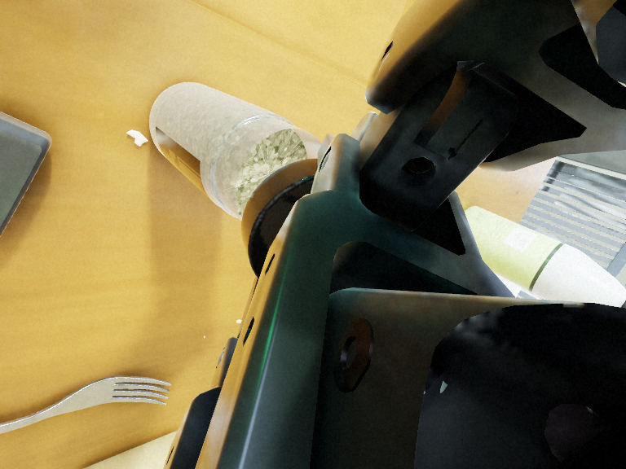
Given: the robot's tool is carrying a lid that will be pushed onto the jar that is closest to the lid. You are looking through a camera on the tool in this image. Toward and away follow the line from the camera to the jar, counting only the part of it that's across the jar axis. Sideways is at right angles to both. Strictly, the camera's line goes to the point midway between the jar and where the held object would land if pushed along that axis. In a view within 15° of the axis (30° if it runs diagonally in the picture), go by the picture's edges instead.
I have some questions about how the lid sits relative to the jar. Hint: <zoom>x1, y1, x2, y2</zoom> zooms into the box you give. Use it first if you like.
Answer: <zoom>170, 70, 420, 320</zoom>
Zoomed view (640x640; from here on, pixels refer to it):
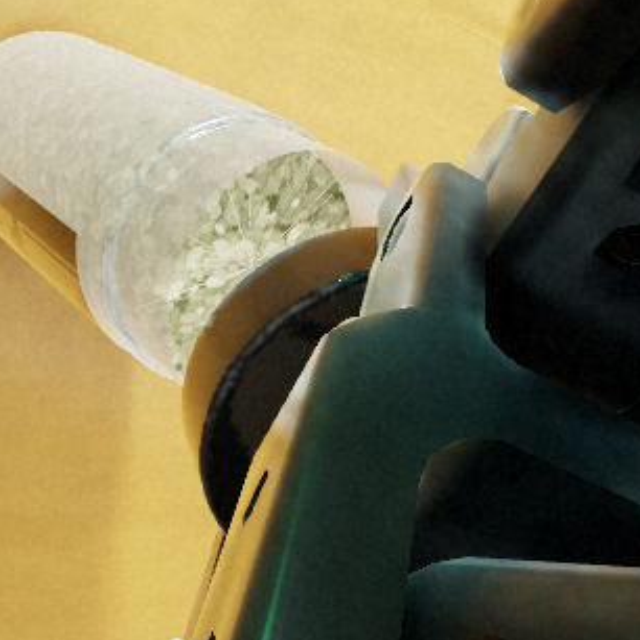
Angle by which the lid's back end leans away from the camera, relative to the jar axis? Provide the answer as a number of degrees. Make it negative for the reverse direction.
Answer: -14
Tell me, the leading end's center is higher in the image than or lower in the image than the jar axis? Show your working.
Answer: Leading end at (354,391), jar at (252,267)
Gap along the axis ≈ 25.6 mm
Pushed straight on, it lands at (251,318)
Its miss has a component of 42.9 px down in the image
Scale that way ≈ 6.73 px/mm
Offset = 42.9 / 6.73 = 6.4 mm
Answer: Lower
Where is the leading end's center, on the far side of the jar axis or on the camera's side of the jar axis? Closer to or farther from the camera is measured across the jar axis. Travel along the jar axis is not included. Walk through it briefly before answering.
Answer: Leading end at (354,391), jar at (252,267)
Gap along the axis ≈ 25.6 mm
Pushed straight on, it lands at (251,318)
Its miss has a component of 27.2 px away from the camera
Scale that way ≈ 5.34 px/mm
Offset = 27.2 / 5.34 = 5.1 mm
Answer: Far side
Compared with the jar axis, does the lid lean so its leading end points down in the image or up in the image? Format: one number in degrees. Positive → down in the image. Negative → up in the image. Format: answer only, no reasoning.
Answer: -12
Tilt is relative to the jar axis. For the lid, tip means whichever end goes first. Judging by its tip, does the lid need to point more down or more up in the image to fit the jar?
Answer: down
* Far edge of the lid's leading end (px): (456,465)
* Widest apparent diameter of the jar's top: 253 px
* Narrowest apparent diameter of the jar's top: 204 px
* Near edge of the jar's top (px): (157,200)
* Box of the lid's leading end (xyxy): [181, 226, 507, 527]
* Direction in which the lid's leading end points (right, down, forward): [-0.34, -0.52, 0.78]
